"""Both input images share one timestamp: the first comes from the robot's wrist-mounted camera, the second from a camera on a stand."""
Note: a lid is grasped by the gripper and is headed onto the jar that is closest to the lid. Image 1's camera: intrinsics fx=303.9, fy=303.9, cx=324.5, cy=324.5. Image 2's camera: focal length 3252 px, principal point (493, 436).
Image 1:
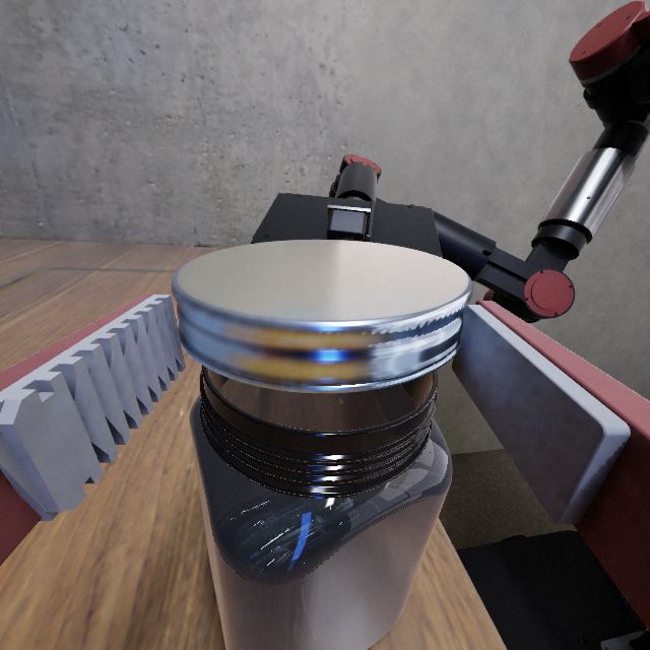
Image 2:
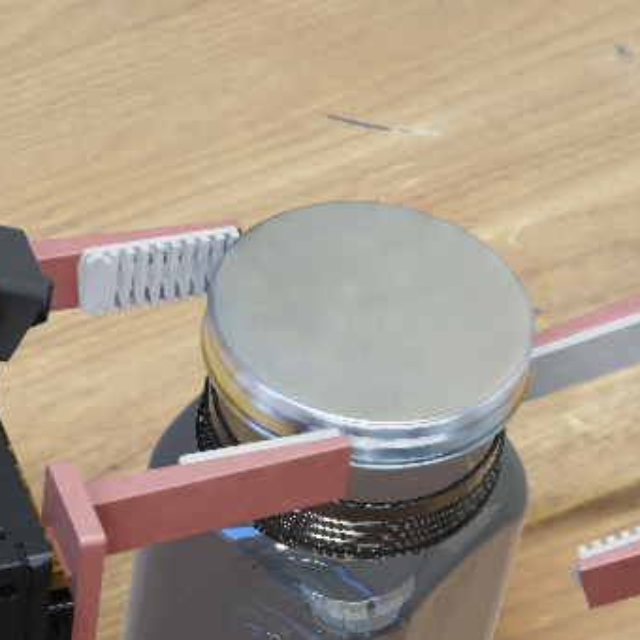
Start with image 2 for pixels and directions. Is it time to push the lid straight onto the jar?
No. Tilt the lid's rear end 3° to the near side, pivoting on its bottom. Then guide it straight on.
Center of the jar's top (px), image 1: (321, 349)
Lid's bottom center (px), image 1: (322, 313)
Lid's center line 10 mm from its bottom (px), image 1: (323, 283)
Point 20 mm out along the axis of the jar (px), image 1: (326, 294)
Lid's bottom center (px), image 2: (363, 353)
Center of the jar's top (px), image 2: (359, 391)
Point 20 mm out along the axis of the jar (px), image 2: (370, 339)
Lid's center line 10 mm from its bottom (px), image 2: (367, 325)
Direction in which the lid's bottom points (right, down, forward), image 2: [-0.14, 0.70, 0.70]
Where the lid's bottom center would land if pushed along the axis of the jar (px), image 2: (355, 390)
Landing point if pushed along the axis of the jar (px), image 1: (319, 350)
